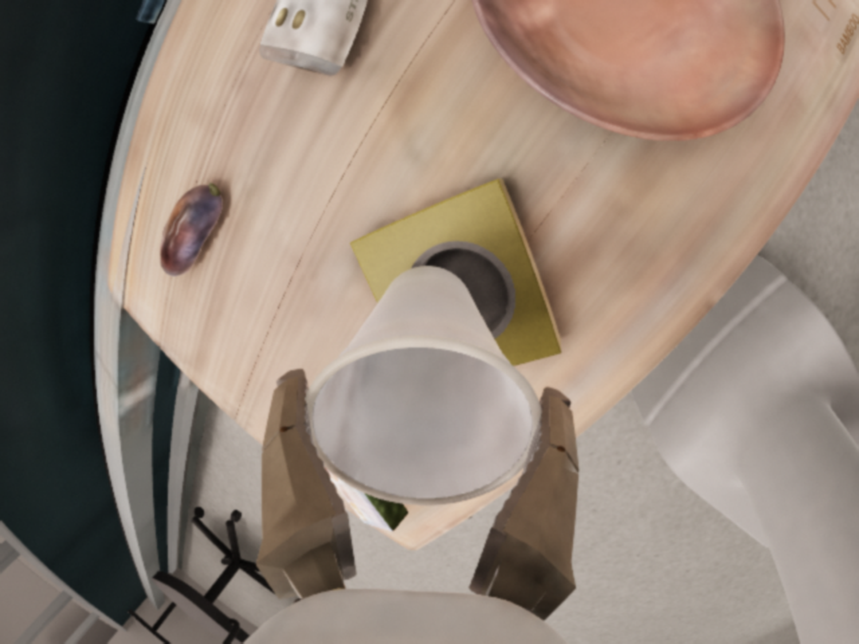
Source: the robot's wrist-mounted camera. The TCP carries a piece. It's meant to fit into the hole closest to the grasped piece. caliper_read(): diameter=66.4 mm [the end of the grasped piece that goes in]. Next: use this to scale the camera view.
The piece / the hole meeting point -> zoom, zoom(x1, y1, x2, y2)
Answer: zoom(210, 150, 570, 510)
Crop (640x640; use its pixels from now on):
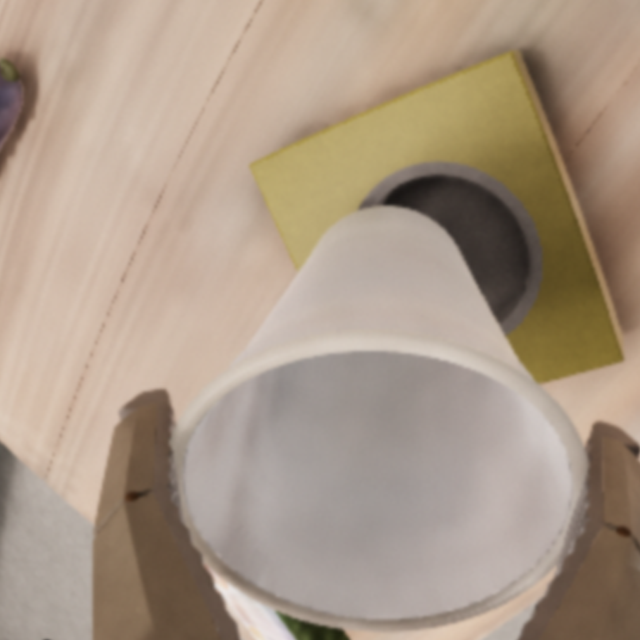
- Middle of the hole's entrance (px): (443, 260)
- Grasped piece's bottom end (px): (387, 275)
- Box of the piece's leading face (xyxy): [311, 205, 462, 339]
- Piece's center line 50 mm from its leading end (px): (384, 344)
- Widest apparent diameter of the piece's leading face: 151 px
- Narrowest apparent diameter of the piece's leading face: 134 px
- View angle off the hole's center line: 22.1°

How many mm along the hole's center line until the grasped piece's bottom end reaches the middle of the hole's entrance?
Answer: Hard to tell at this size: about 5 to 34 mm. A closer look would settle it.
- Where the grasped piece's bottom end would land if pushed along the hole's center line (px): (393, 267)

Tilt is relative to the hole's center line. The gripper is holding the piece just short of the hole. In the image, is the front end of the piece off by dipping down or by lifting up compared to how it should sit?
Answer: up

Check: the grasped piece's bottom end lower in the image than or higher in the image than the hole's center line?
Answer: Lower

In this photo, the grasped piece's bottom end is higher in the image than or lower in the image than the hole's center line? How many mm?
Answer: Lower, 5.0 mm

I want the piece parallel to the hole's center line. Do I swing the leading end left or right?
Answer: Right
